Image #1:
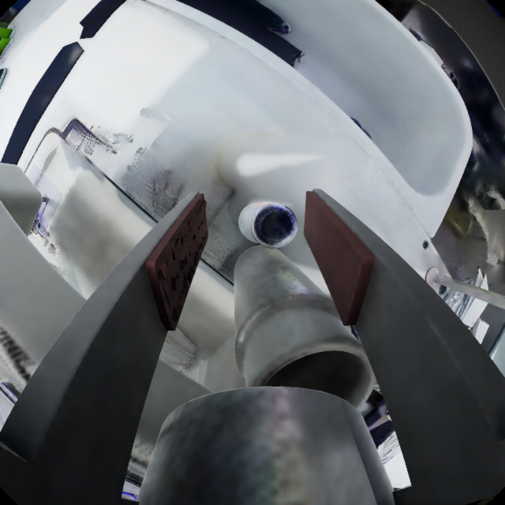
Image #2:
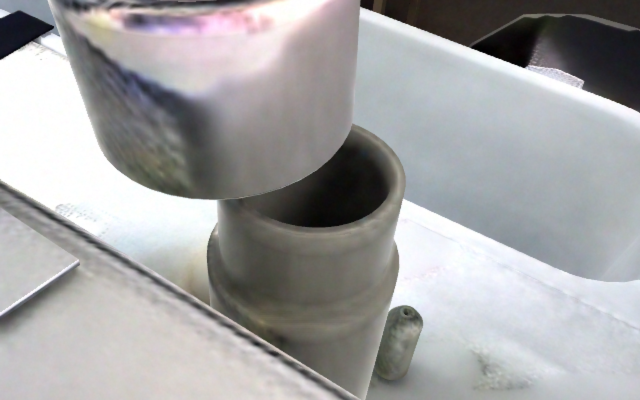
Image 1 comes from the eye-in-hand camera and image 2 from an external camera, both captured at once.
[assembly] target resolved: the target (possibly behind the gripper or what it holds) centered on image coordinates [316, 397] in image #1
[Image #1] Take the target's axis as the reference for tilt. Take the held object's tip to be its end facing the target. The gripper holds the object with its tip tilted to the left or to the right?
The tip is tilted to the right.

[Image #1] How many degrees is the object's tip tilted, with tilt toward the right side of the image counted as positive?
5°

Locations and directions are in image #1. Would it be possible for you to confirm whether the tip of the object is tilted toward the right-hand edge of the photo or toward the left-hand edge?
It is tilted toward the right-hand edge.

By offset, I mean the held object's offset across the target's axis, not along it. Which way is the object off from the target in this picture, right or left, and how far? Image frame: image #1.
Left, 22.5 mm
